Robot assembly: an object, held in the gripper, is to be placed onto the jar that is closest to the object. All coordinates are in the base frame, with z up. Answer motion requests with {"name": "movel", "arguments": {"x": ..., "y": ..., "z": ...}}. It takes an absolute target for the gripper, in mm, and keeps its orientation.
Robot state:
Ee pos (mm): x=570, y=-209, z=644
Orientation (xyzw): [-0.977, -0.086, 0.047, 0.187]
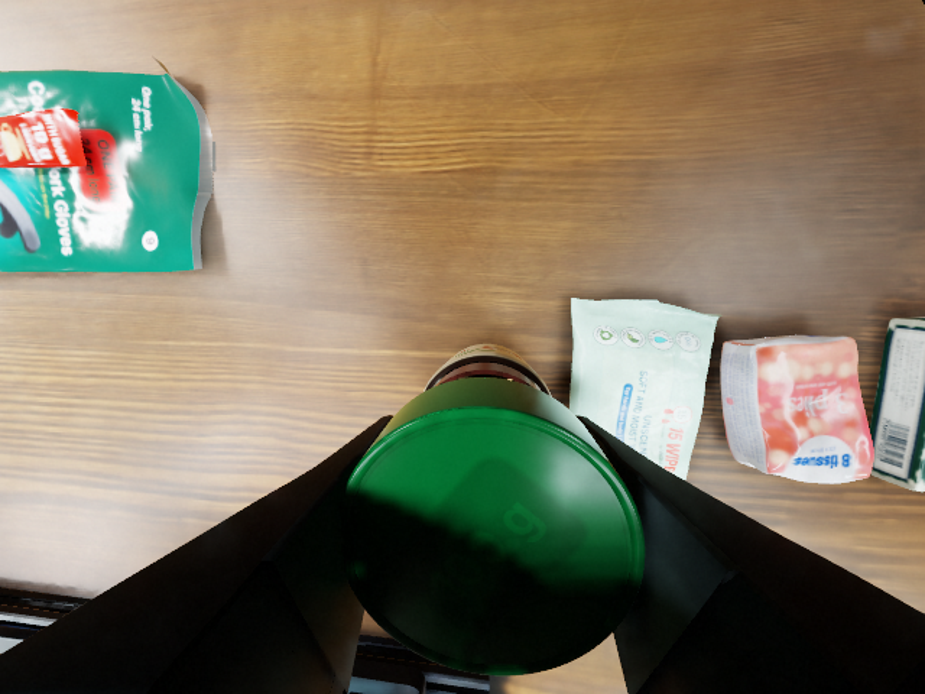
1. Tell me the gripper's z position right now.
644
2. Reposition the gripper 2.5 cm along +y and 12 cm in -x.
{"name": "movel", "arguments": {"x": 450, "y": -184, "z": 644}}
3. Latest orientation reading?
[-0.977, -0.086, 0.047, 0.187]
